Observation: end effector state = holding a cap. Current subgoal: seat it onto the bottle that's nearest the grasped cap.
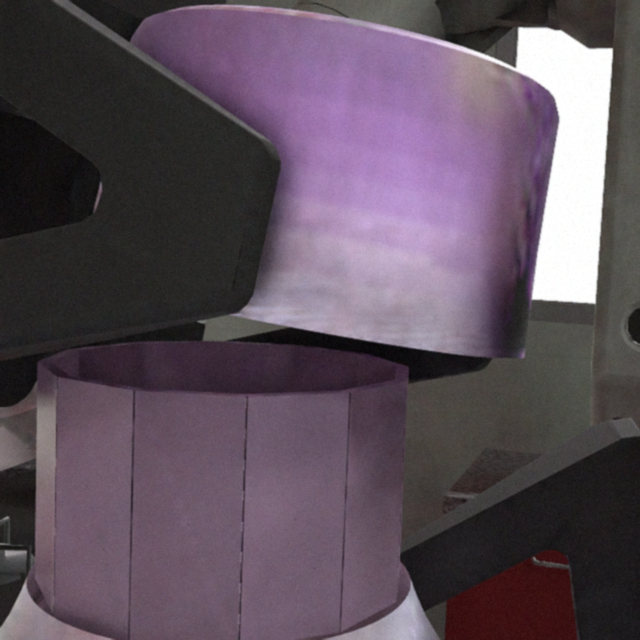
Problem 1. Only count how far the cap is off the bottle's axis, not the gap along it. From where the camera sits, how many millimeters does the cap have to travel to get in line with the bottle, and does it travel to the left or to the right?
8.1 mm, to the left
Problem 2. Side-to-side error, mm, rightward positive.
8.1 mm
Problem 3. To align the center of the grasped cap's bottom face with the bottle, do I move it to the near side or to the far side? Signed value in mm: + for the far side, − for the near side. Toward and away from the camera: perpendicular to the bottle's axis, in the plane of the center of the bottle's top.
5.8
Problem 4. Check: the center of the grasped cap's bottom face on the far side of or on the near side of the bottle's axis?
Near side
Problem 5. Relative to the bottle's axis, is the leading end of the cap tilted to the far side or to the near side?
Near side
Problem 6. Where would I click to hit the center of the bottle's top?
(227, 363)
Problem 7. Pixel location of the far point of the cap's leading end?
(294, 309)
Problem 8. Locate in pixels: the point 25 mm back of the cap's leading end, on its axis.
(343, 93)
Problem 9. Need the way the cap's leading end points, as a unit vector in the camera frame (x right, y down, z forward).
[-0.18, 0.98, 0.04]
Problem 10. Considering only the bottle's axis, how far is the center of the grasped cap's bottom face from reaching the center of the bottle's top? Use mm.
6.1 mm
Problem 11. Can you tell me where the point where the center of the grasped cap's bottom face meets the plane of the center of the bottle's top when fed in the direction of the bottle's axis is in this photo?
(299, 373)
